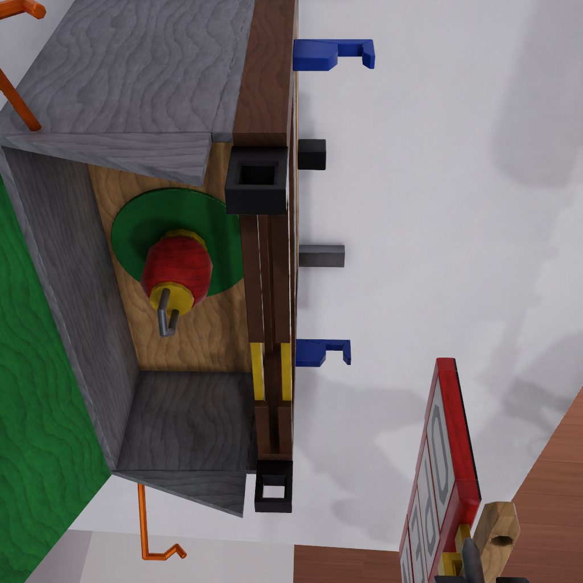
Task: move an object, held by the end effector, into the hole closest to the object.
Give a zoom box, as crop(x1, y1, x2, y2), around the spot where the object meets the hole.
crop(390, 443, 530, 583)
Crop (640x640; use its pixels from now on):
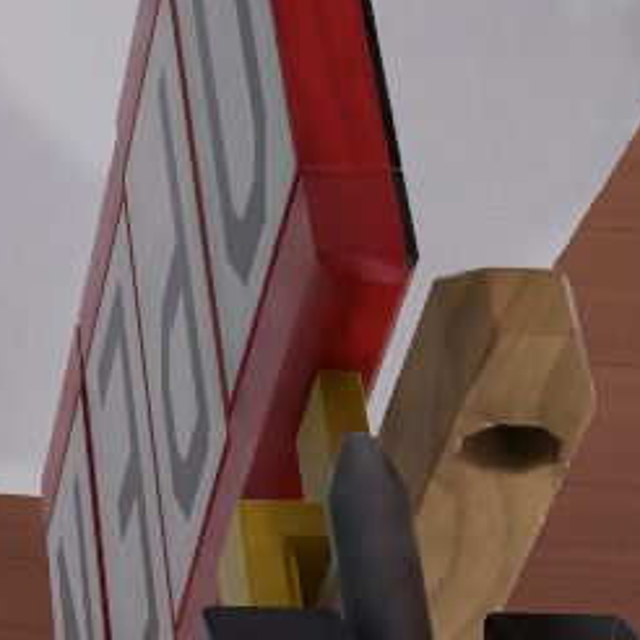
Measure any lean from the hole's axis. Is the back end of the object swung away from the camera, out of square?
Yes
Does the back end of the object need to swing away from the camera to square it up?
No
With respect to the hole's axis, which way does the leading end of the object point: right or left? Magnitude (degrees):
1 degree right
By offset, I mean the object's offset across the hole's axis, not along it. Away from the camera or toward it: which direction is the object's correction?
Away from the camera.
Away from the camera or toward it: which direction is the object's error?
Toward the camera.
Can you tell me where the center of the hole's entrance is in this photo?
(508, 448)
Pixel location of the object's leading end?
(357, 436)
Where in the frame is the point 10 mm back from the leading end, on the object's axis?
(382, 594)
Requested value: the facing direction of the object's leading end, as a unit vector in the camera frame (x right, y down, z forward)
[0.02, -0.74, 0.67]
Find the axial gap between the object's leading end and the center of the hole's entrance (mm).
1.6
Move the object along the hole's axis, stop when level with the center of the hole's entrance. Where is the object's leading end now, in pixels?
(353, 412)
